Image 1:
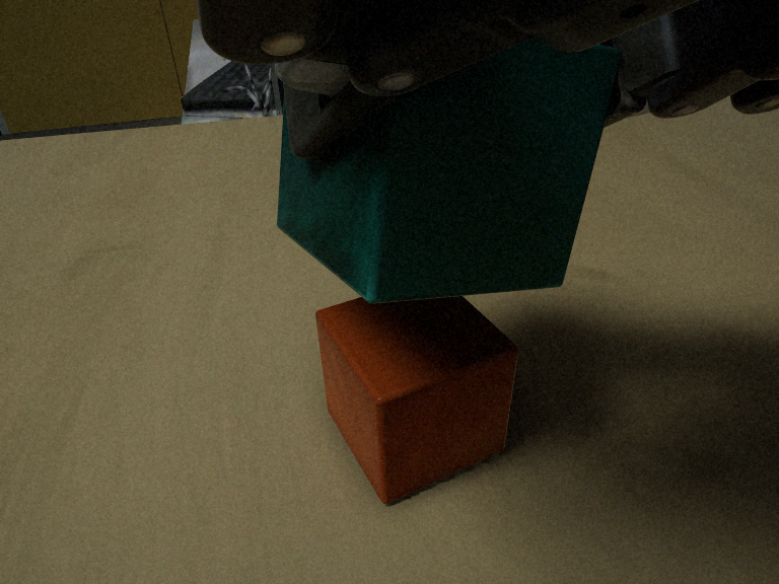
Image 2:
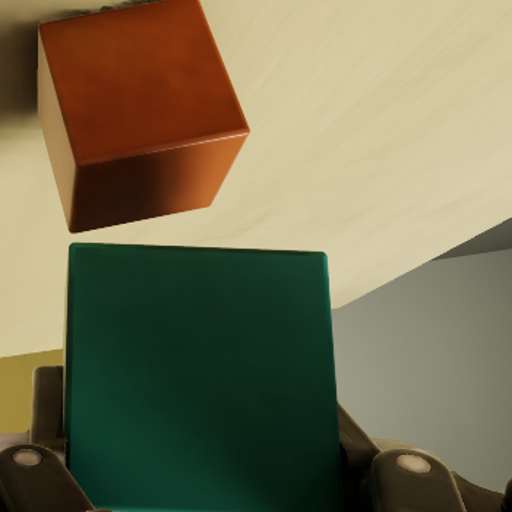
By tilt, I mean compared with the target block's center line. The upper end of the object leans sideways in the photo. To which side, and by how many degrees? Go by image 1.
Right, 8.8°
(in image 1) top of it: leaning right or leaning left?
right
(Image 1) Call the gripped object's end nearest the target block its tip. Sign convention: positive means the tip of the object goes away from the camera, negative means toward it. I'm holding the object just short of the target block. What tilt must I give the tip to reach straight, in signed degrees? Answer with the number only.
14.4
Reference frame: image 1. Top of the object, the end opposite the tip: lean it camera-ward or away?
Camera-ward
